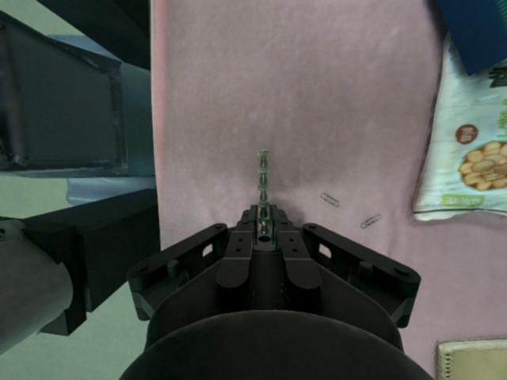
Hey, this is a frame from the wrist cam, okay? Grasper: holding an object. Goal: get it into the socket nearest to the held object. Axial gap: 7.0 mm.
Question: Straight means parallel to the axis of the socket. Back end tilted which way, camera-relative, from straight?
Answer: Away from the camera.

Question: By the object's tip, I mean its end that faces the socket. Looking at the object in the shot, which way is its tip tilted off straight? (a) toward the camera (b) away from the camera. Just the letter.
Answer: a
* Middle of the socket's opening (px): (264, 238)
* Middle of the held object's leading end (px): (264, 234)
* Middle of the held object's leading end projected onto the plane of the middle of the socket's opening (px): (264, 240)
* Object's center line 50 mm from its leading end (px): (264, 183)

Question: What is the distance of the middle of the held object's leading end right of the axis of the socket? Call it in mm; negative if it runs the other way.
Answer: 0.0

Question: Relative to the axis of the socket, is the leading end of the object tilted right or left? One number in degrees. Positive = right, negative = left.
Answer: 0
